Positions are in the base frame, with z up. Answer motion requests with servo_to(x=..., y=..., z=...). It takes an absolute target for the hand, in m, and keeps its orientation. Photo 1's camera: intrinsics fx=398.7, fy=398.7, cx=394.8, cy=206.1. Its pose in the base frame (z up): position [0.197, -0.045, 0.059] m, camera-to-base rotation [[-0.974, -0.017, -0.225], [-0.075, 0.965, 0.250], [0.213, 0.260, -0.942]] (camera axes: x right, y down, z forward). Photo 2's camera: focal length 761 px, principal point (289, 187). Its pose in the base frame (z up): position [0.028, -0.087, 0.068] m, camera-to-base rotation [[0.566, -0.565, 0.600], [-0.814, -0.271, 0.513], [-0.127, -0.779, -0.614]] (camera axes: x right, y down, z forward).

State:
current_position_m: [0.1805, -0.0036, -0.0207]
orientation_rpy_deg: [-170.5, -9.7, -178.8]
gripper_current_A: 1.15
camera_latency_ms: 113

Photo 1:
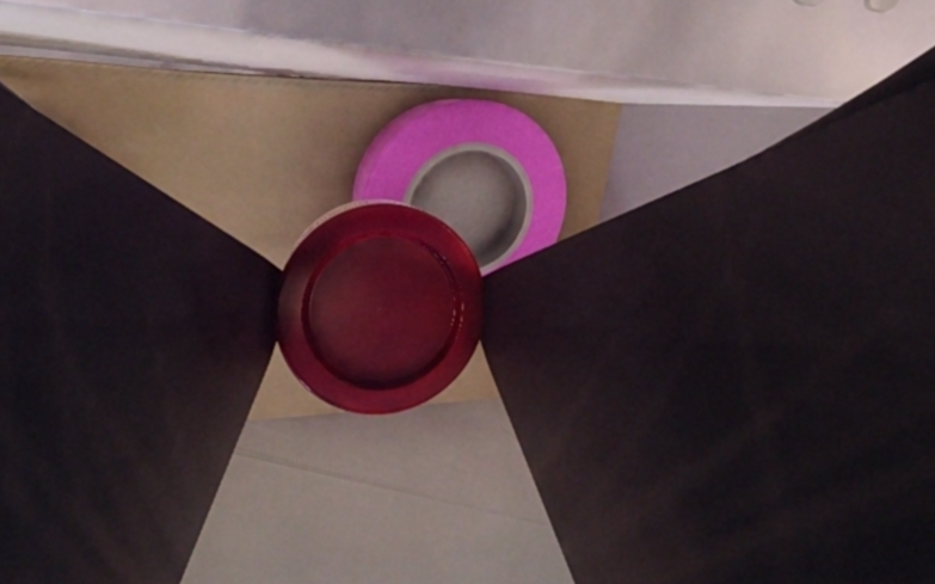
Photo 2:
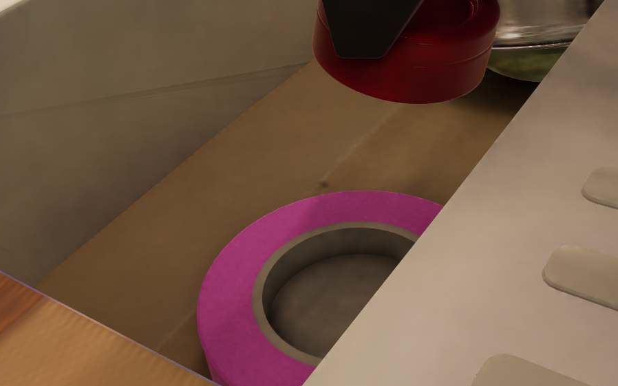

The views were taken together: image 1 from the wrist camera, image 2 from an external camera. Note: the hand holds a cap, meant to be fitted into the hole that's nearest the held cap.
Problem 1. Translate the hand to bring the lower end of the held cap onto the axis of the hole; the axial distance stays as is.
servo_to(x=0.1386, y=-0.0112, z=-0.0207)
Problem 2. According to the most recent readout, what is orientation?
[-170.5, -9.7, -178.8]
